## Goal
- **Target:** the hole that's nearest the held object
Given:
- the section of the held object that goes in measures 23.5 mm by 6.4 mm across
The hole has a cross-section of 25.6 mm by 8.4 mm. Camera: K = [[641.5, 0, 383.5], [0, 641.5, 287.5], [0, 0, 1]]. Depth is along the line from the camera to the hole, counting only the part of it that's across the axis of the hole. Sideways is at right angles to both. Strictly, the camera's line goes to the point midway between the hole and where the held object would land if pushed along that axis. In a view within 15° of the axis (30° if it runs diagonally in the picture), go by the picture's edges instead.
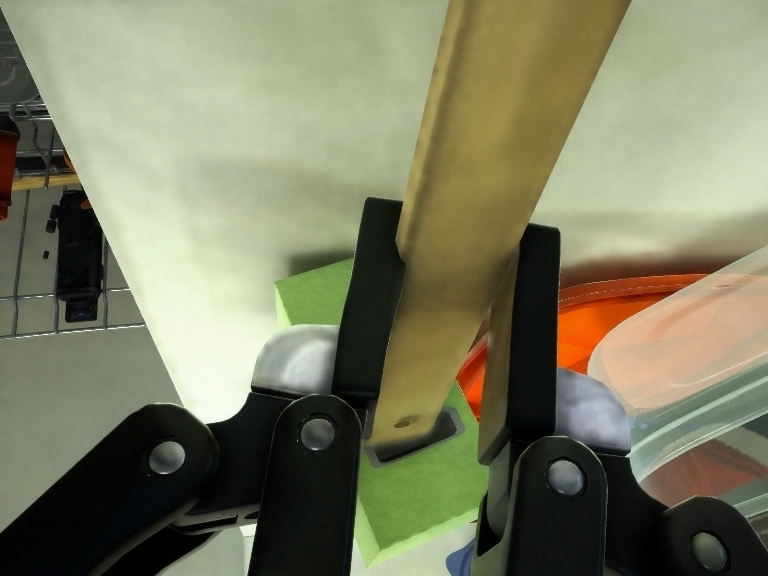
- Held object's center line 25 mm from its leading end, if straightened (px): (399, 404)
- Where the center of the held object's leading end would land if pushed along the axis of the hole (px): (389, 433)
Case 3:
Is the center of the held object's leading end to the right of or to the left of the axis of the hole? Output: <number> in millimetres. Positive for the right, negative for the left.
-7
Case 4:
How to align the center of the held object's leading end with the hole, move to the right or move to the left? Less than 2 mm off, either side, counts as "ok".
Right
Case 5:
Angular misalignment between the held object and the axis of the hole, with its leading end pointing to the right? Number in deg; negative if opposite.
1
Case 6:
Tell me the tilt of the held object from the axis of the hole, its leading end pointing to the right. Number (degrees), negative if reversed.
1
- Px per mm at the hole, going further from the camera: 3.3
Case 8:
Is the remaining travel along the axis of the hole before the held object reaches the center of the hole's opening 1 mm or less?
Yes
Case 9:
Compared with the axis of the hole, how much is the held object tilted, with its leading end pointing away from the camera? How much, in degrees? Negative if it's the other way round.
-1
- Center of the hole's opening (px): (414, 435)
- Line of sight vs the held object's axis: 19 degrees
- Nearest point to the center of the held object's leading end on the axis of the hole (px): (414, 435)
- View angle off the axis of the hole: 19 degrees
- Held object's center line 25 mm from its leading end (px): (399, 402)
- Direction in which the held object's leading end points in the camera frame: [-0.10, 0.51, 0.85]
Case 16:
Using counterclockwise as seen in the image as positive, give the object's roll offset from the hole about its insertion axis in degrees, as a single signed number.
-12
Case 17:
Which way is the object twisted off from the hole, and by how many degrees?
Clockwise, 12°
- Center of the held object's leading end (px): (389, 433)
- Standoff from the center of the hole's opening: 0 mm
